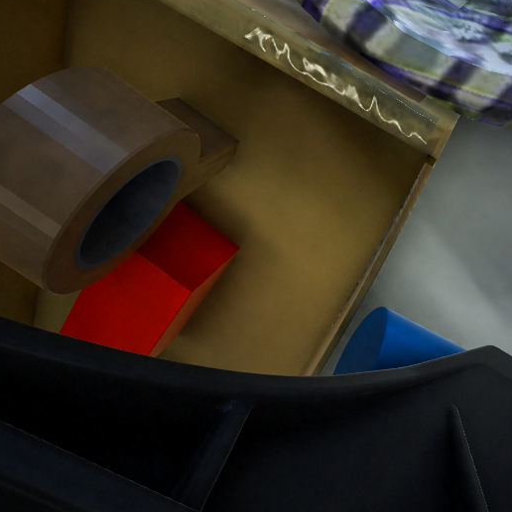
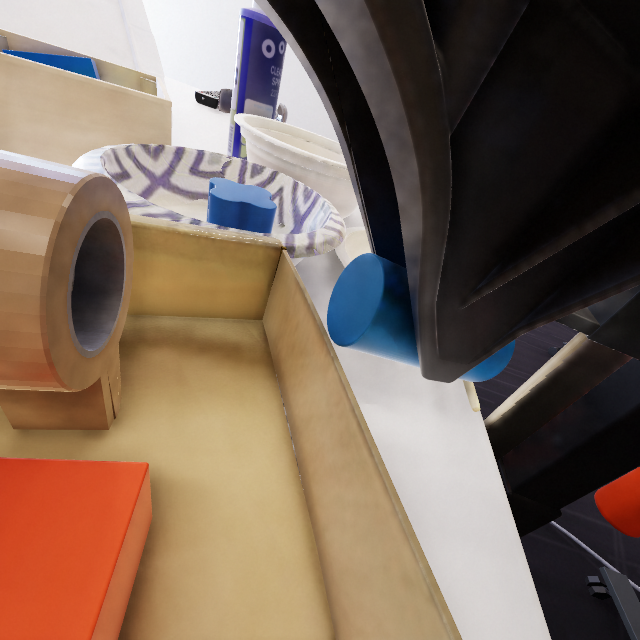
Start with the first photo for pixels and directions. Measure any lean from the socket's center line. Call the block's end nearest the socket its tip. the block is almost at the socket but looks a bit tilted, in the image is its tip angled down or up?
its tip is angled down.
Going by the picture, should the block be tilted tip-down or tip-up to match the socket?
tip-up
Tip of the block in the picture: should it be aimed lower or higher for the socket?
higher
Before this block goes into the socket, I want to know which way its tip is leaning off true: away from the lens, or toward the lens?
Toward the lens
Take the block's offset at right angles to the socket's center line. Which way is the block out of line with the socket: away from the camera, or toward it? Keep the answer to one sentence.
It is out of line toward the camera.
